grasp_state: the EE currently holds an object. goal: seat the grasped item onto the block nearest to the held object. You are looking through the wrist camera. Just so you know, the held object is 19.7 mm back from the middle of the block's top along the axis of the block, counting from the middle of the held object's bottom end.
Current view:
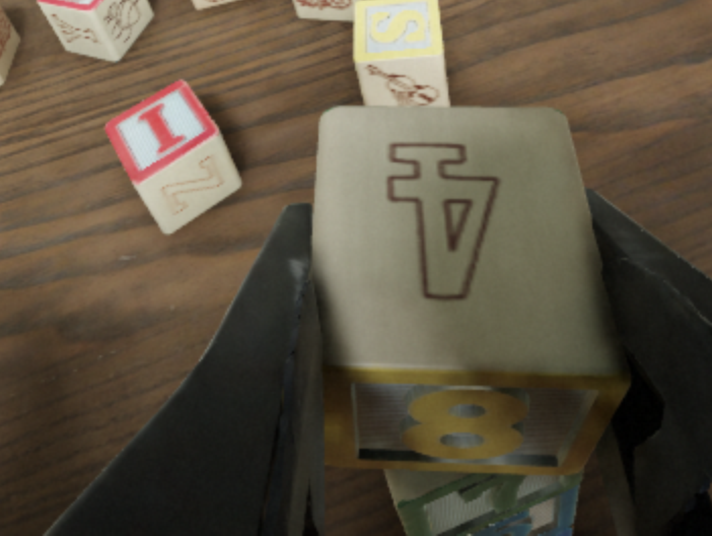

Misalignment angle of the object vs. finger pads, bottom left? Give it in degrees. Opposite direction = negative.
-1
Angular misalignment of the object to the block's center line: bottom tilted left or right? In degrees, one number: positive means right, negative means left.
-7
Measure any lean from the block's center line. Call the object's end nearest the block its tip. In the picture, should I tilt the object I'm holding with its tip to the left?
No
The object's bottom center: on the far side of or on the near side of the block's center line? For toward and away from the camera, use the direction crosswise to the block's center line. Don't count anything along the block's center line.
Near side
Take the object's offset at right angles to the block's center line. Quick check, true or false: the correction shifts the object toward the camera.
False
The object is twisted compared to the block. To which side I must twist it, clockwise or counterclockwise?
Counterclockwise
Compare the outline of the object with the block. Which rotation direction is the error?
Clockwise
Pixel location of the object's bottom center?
(439, 338)
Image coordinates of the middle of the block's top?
(450, 354)
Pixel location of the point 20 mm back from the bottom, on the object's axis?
(447, 265)
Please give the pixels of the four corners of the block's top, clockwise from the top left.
(333, 297), (491, 234), (590, 423), (398, 507)
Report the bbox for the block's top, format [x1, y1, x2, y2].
[333, 234, 590, 507]
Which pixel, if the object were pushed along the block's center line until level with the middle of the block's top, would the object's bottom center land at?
(449, 394)
